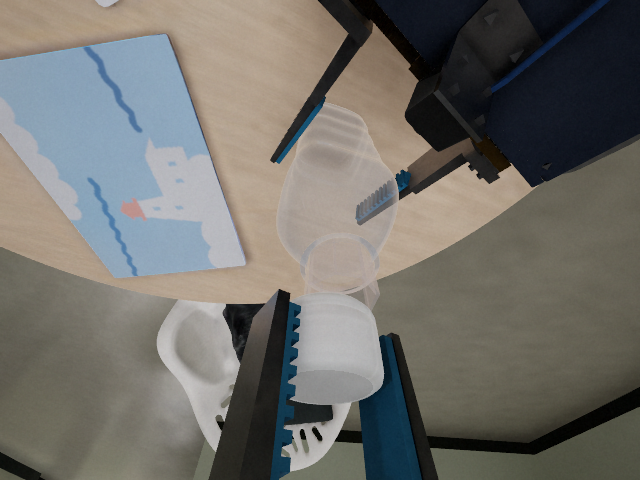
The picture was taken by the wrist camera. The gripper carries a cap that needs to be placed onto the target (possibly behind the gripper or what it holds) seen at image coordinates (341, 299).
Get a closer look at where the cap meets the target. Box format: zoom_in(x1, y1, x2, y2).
zoom_in(210, 240, 410, 440)
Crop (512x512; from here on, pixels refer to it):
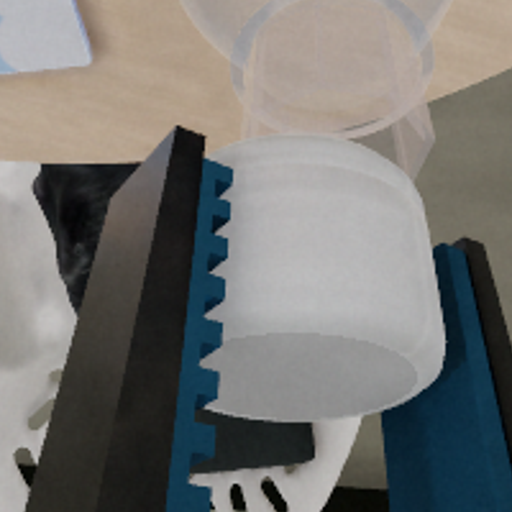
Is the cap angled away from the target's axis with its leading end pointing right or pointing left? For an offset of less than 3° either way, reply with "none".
none
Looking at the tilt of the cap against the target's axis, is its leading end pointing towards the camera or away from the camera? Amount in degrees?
Towards, 6°
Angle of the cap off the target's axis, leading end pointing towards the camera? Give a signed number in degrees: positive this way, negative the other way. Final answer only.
6
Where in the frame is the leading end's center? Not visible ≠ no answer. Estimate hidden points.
[294, 199]
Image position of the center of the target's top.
[335, 151]
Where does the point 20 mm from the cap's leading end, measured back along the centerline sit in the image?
[295, 363]
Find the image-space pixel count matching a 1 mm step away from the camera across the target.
4.8
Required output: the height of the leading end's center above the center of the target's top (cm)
0.74 cm
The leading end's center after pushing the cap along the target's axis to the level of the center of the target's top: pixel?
[293, 155]
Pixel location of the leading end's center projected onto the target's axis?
[339, 195]
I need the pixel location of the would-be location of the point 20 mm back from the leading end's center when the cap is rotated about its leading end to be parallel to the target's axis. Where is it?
[295, 355]
